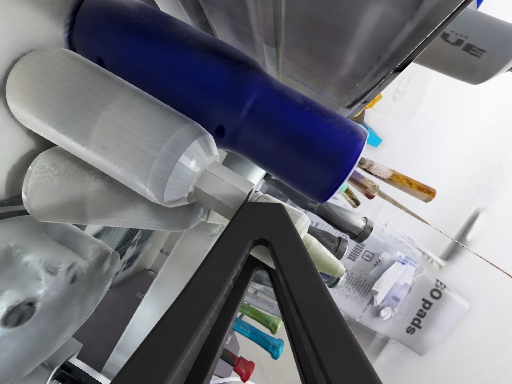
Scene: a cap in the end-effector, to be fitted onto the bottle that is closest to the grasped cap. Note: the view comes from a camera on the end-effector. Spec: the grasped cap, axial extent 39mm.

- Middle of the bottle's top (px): [244, 203]
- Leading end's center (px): [247, 217]
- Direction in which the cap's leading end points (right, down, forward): [-0.85, -0.43, 0.31]
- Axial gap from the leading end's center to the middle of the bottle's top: 0.004 m
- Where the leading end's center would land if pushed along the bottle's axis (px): [238, 211]
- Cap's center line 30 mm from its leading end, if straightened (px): [314, 257]
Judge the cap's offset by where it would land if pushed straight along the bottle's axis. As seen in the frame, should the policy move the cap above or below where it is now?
Above
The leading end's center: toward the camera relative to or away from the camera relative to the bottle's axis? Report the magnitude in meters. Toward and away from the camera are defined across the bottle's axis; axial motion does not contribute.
Unclear from this view: probably between 0.012 m toward and 0.006 m away. I'd look again from closer, or from another side.
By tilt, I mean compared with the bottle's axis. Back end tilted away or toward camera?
toward
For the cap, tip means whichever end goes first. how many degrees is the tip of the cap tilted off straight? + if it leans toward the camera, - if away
-15°
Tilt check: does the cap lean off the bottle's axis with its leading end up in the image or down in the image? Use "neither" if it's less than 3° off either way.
neither
